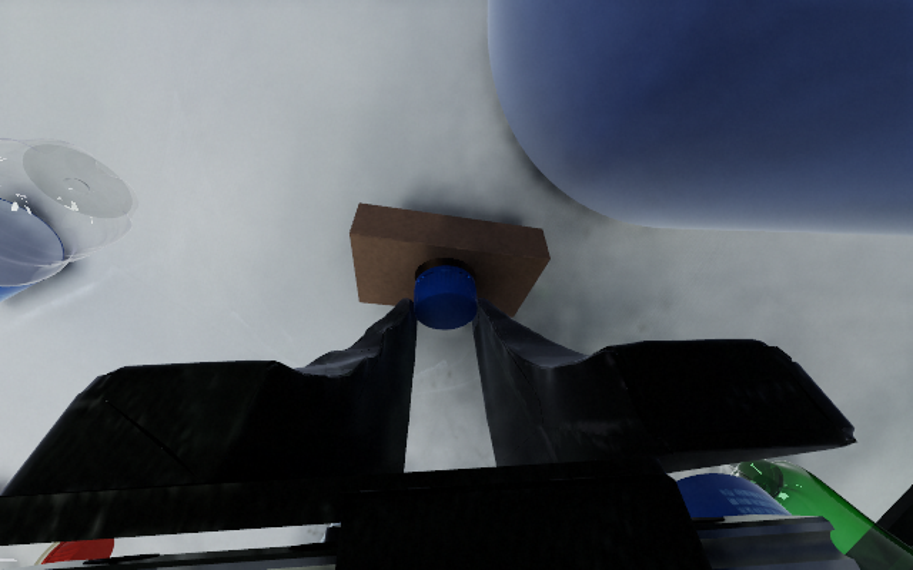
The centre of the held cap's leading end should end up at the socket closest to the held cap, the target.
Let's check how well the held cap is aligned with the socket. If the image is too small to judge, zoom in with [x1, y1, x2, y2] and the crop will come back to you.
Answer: [390, 220, 540, 370]
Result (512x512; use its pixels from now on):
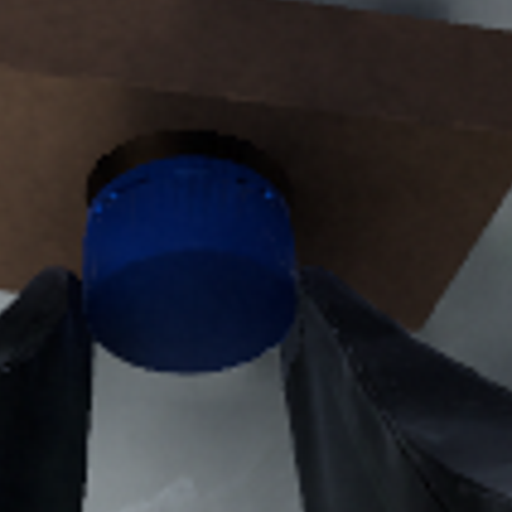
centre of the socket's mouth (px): (189, 201)
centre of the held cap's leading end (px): (188, 230)
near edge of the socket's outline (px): (191, 129)
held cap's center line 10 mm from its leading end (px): (190, 285)
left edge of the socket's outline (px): (85, 198)
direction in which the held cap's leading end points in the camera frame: [-0.05, -0.74, 0.67]

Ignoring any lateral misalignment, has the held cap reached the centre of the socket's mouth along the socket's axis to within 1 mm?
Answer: no
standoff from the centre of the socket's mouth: 4.9 mm
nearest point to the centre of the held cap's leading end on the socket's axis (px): (189, 228)
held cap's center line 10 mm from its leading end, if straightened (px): (186, 288)
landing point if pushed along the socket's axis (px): (189, 203)

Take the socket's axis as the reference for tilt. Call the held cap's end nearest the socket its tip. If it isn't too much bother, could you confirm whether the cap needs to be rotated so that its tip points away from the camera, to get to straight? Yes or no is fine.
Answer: No

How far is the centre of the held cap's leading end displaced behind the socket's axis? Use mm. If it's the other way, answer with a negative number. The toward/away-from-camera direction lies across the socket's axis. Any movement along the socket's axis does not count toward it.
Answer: 0.6

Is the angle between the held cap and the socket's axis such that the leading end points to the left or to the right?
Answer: left

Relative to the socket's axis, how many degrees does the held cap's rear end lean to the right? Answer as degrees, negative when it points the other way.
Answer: 2.8
